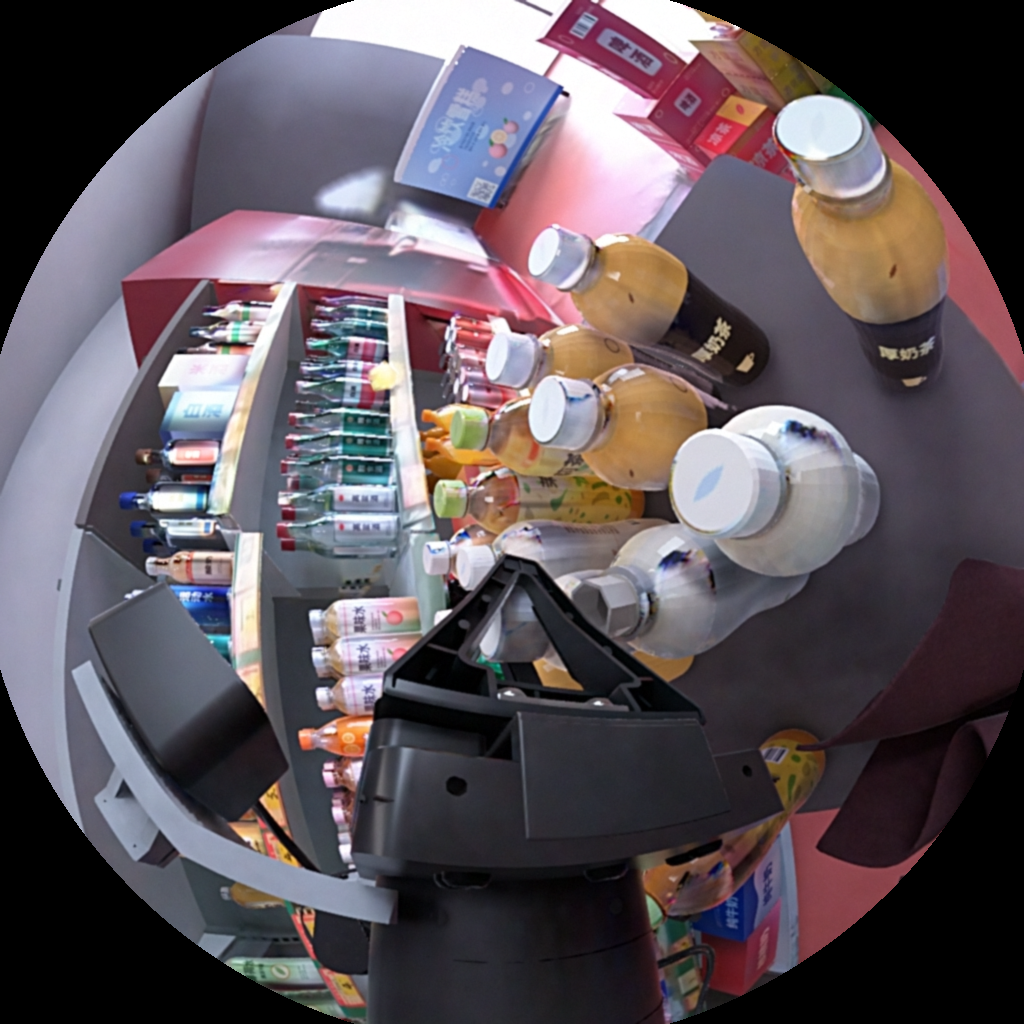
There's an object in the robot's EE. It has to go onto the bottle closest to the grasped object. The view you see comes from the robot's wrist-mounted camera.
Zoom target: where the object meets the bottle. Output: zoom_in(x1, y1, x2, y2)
zoom_in(450, 550, 630, 730)
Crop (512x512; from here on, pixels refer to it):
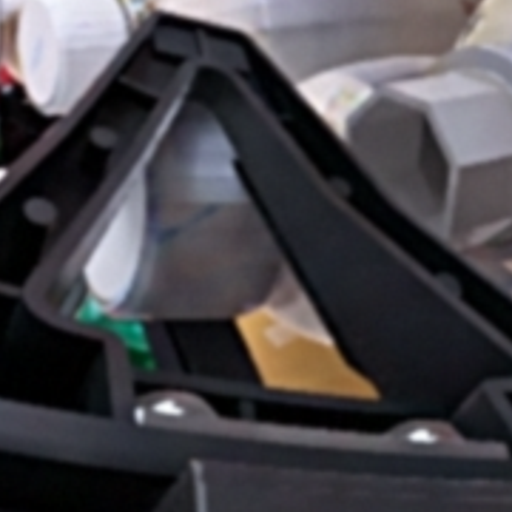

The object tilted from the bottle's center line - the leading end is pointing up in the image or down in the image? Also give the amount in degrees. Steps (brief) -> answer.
Leading end at (240,198)
10 mm back along its center line: (168,198)
If it were straight, that would be at (173,209)
The difference has a component of 11.8 px up in the image
At about 7.86 px/mm, that's 11.8 / 7.86 = 1.5 mm
Its back end leans asin(1.5 / 10) = 9° that way, so its leading end points down in the image
Answer: 9° down

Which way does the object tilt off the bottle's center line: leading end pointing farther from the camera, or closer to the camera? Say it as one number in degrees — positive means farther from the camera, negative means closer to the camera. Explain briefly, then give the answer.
Leading end at (240,198)
10 mm back along its center line: (168,198)
If it were straight, that would be at (173,209)
The difference has a component of 4.0 px farther from the camera
At about 3.77 px/mm, that's 4.0 / 3.77 = 1.1 mm
Its back end leans asin(1.1 / 10) = 6° that way, so its leading end points closer to the camera
Answer: -6

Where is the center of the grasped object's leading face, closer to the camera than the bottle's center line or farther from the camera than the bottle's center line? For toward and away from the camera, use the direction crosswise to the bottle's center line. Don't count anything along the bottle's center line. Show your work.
Leading end at (240,198), bottle at (394,172)
Gap along the axis ≈ 23.2 mm
Pushed straight on, it lands at (377,174)
Its miss has a component of 17.9 px farther from the camera
Scale that way ≈ 4.55 px/mm
Offset = 17.9 / 4.55 = 3.9 mm
Answer: Farther
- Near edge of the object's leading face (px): (297,187)
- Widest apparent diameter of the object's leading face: 235 px
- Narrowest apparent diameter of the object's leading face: 103 px
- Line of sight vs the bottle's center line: 50°
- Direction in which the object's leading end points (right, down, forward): [0.93, 0.12, 0.36]
